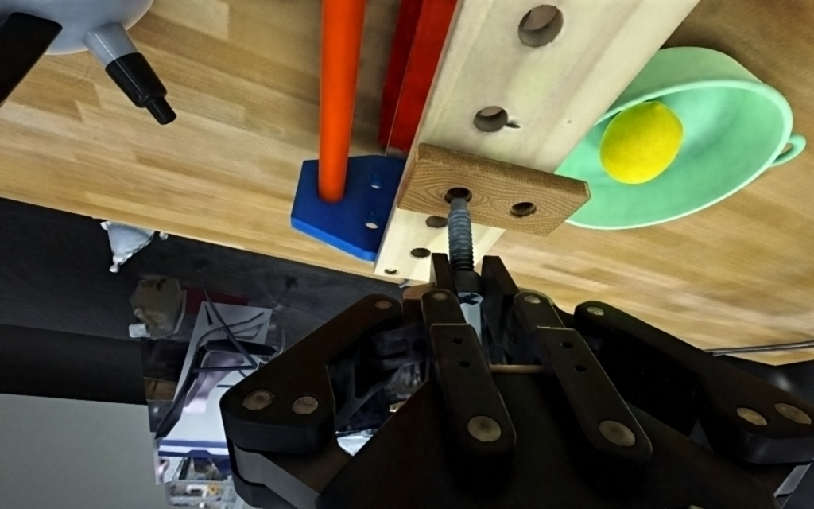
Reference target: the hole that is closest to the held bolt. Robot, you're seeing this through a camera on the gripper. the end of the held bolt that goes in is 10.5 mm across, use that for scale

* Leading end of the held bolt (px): (458, 202)
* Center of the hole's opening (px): (458, 196)
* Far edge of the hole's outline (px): (458, 204)
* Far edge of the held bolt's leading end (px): (458, 207)
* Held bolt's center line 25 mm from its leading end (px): (460, 245)
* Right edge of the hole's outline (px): (471, 195)
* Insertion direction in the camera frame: [0.04, -0.88, 0.48]
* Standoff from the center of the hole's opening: 2.0 mm
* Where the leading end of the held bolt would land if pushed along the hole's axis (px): (458, 199)
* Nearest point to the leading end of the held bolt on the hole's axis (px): (458, 199)

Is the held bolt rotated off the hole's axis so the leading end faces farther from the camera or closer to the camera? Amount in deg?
0.3 deg closer

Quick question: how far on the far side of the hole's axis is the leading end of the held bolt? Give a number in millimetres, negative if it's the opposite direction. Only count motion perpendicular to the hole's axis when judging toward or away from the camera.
2.3

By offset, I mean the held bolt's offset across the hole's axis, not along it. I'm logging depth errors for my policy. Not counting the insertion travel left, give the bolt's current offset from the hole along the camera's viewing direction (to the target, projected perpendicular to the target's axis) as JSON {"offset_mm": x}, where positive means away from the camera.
{"offset_mm": 2.3}
